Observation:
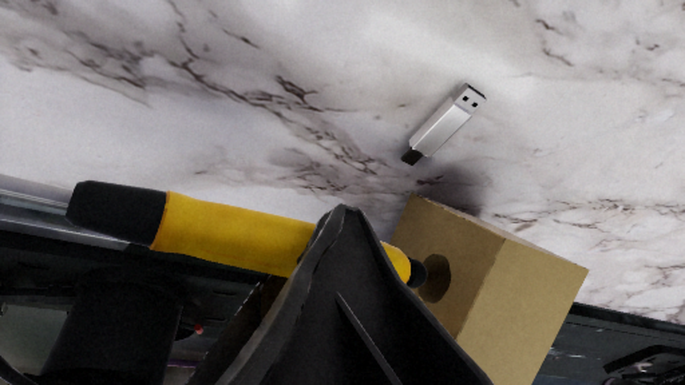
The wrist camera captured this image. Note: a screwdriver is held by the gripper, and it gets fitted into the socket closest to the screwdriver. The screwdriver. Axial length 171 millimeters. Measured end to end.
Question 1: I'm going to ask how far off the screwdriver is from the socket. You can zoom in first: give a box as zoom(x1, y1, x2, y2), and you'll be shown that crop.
zoom(380, 220, 520, 360)
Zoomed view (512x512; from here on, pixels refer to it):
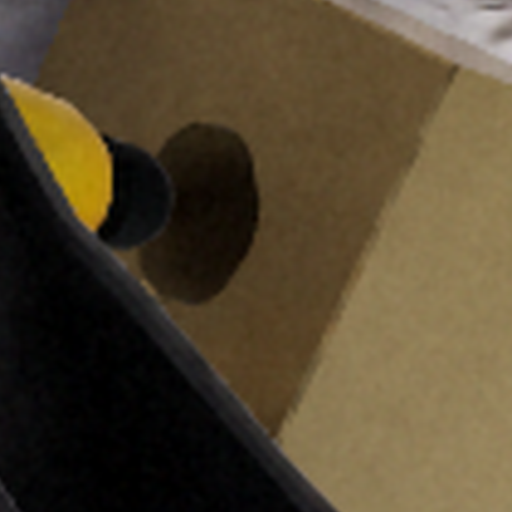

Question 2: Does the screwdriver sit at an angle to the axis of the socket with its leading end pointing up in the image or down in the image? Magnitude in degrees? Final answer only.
Up, 3°

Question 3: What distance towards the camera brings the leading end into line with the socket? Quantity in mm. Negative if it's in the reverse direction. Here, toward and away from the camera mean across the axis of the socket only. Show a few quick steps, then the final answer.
Leading end at (146, 201), socket at (193, 211)
Gap along the axis ≈ 12.9 mm
Pushed straight in, it lands at (231, 226)
Its miss has a component of 40.6 px closer to the camera
Scale that way ≈ 5.59 px/mm
Offset = 40.6 / 5.59 = 7.3 mm
=> -7.3

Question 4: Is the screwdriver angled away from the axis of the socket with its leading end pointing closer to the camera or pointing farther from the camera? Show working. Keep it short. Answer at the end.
If it were straight, the screwdriver would be seen about 52° from end-on
It's seen about 43° from end-on
Its rear end leans 52 - 43 = 9° closer to the camera, so its leading end points farther from the camera
=> Farther

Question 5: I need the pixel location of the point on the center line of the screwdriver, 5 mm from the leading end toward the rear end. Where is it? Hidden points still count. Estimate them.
(116, 195)

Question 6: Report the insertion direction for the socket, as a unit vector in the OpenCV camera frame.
[0.87, 0.31, 0.38]

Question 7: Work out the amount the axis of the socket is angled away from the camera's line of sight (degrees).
50°

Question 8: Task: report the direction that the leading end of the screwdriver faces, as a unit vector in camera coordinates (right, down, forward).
[0.80, 0.27, 0.54]

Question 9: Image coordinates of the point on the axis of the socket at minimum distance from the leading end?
(111, 187)

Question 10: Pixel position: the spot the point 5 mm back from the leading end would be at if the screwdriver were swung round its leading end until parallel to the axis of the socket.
(112, 191)
